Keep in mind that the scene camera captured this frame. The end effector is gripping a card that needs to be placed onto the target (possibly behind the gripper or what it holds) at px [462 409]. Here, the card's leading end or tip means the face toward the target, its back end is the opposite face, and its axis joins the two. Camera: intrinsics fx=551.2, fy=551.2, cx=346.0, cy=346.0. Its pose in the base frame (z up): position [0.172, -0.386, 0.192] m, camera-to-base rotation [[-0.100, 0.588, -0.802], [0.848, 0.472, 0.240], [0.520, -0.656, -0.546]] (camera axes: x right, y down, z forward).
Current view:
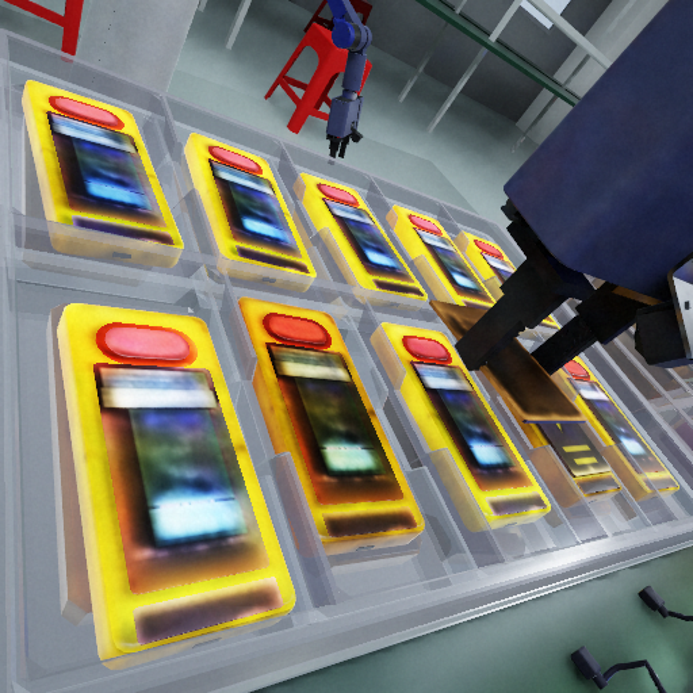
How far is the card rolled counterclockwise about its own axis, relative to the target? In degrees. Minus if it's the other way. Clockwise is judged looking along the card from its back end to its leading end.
-0.5
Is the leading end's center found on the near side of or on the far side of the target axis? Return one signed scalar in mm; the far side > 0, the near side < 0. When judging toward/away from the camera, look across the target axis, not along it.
2.0
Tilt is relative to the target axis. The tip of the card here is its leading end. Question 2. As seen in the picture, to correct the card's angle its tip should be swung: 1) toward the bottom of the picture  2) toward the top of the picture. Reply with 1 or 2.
2
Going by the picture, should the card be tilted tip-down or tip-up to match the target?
tip-up
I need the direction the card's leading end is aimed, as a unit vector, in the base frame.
[0.07, 0.08, -0.99]
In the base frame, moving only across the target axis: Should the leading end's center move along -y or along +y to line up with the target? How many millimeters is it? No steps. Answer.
+y, 2.2 mm
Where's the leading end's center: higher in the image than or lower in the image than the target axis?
higher
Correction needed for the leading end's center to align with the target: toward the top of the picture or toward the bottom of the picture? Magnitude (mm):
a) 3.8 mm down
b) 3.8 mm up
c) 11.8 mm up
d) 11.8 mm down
a
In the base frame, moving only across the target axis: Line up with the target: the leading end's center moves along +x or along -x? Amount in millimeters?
+x, 3.7 mm
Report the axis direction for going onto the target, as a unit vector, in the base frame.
[0.00, 0.00, -1.00]
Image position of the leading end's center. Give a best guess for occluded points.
[504, 360]
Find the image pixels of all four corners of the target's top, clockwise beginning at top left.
[379, 319], [444, 330], [555, 509], [488, 520]
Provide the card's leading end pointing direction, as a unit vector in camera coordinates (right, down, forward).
[-0.46, 0.73, 0.50]
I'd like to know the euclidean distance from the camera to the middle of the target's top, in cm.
31.9 cm
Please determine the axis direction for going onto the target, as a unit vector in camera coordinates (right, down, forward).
[-0.52, 0.66, 0.55]
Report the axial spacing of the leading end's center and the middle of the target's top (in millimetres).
37.6 mm
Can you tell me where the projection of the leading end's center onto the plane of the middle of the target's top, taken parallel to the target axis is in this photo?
[459, 402]
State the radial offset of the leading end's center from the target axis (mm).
4.3 mm
